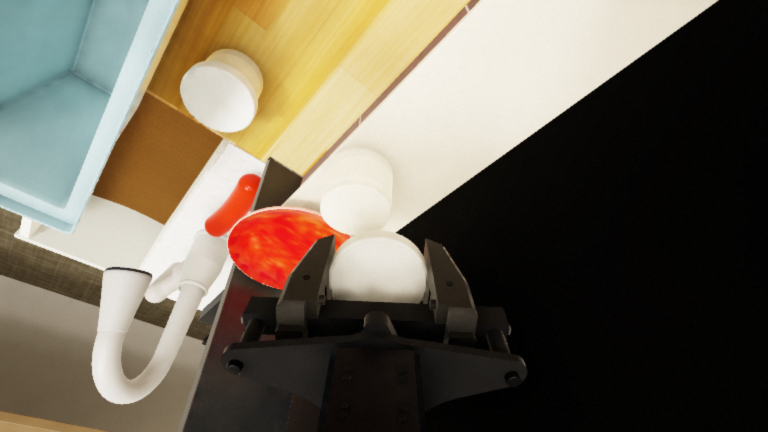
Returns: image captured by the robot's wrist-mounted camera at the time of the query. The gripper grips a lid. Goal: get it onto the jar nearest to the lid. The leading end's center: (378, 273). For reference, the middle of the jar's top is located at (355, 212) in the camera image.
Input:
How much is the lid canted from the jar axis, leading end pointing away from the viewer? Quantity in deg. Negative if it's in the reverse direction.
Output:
+23.3

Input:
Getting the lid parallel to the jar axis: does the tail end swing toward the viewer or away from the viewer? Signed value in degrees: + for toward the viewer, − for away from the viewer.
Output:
-23.3

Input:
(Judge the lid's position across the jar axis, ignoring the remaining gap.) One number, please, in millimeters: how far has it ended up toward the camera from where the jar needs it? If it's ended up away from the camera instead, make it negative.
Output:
+3.6 mm

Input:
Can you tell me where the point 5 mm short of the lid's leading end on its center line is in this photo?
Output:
(378, 279)

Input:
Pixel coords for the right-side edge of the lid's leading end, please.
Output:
(426, 277)

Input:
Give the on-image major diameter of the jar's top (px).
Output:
71

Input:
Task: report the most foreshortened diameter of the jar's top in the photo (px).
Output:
49

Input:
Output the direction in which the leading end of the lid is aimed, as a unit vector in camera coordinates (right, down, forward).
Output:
[0.01, -0.38, 0.93]

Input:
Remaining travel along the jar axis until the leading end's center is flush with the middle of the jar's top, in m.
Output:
0.0423 m

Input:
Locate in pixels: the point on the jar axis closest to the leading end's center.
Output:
(348, 275)

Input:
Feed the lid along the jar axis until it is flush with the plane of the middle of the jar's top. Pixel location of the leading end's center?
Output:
(381, 209)
